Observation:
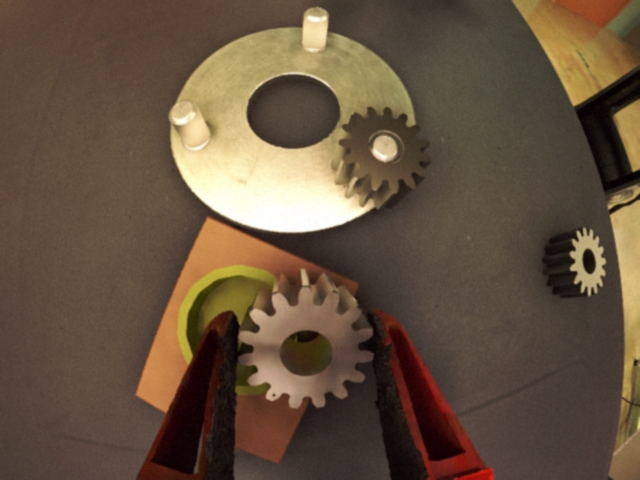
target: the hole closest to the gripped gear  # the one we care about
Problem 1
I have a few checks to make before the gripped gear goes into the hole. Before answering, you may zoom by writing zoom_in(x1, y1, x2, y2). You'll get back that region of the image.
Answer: zoom_in(110, 80, 490, 460)
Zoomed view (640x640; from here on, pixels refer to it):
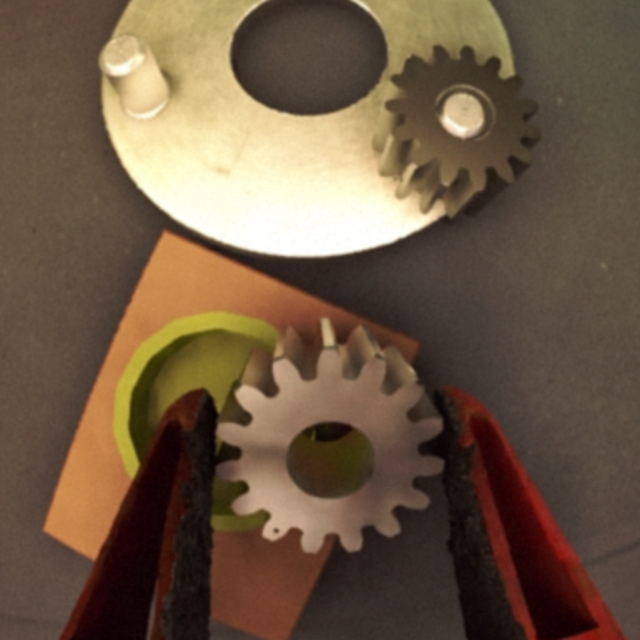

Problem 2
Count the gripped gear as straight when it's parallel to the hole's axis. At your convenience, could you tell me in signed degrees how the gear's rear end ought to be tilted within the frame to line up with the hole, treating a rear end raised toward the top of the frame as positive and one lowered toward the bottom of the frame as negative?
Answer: +16.2°

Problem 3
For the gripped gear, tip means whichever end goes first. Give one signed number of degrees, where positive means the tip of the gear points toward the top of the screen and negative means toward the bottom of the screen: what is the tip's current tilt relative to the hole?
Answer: 16.2

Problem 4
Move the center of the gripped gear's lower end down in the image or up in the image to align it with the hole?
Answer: down

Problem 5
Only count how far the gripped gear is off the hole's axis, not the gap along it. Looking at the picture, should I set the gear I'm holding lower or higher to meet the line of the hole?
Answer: lower

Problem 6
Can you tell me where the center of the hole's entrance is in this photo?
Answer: [218, 424]

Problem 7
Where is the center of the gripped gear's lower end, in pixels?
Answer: [325, 410]

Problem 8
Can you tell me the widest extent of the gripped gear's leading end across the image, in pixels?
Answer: 188 px

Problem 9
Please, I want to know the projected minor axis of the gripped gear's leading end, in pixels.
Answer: 173 px

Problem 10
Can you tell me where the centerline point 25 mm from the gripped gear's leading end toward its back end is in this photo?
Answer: [330, 461]

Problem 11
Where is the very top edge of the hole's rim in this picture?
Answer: [219, 328]

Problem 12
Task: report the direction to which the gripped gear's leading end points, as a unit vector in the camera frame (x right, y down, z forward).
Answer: [-0.09, -0.10, 0.99]

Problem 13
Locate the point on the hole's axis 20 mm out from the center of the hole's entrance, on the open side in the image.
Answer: [200, 435]

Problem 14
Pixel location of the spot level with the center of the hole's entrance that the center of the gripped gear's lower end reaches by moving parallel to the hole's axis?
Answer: [324, 408]
